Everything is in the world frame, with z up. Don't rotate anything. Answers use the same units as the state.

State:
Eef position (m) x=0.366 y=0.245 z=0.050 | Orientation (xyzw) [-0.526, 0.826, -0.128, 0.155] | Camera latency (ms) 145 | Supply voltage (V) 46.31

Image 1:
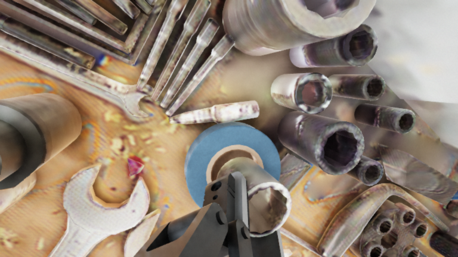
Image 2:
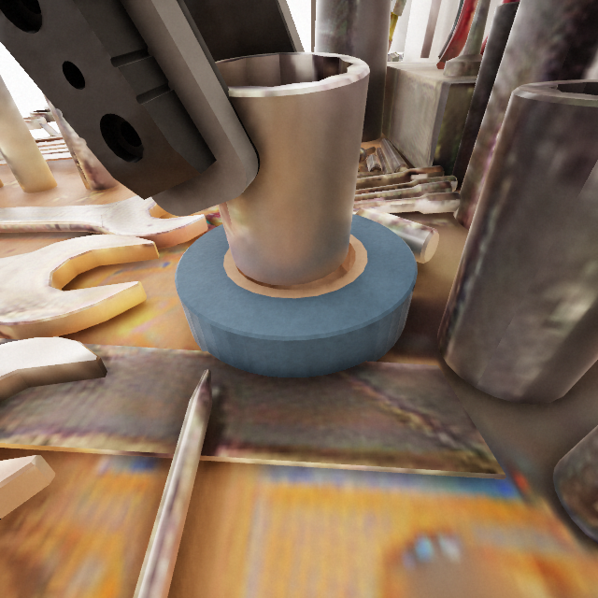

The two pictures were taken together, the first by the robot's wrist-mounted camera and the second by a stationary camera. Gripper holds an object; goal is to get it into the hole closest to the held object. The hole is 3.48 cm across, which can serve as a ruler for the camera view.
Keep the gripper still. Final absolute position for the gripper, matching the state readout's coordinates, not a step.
x=0.366 y=0.245 z=0.050
